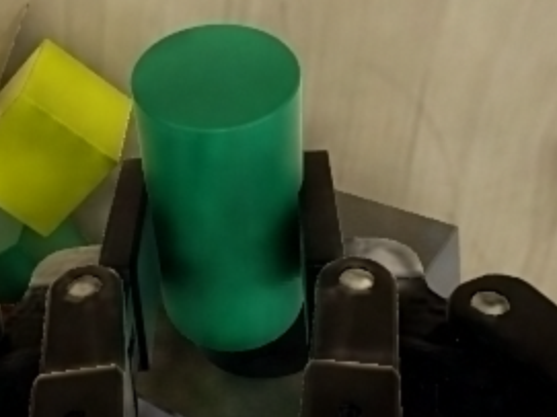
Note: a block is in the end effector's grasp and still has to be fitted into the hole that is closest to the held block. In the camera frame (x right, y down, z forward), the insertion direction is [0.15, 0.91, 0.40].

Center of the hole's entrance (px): (266, 317)
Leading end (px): (233, 290)
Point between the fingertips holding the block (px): (228, 193)
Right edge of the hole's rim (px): (342, 306)
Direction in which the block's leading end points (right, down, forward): [0.09, 0.83, 0.56]
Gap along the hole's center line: 4.4 mm
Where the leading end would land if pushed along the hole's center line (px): (235, 306)
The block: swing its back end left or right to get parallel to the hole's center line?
Left
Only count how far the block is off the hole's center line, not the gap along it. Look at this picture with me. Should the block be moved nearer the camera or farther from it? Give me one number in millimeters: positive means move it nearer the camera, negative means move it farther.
+4.7 mm
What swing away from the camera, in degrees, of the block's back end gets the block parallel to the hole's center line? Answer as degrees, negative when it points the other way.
11
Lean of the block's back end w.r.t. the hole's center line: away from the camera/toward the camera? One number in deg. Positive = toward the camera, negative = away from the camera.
11
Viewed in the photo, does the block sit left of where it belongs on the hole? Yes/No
Yes
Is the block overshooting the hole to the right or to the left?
left
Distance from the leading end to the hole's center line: 7.7 mm
